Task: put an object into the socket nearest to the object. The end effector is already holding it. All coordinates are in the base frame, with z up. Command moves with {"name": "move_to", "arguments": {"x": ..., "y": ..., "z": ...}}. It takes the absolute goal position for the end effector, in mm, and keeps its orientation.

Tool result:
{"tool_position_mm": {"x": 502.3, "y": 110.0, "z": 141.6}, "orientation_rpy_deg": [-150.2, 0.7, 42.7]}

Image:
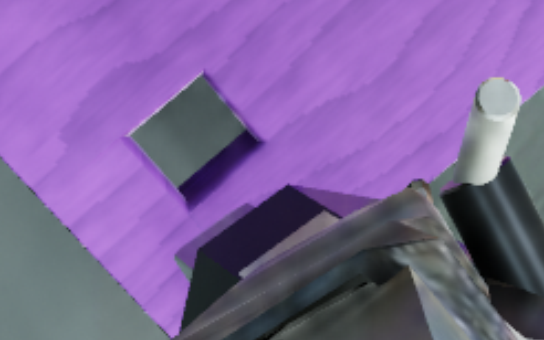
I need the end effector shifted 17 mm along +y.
{"name": "move_to", "arguments": {"x": 502.3, "y": 127.0, "z": 141.6}}
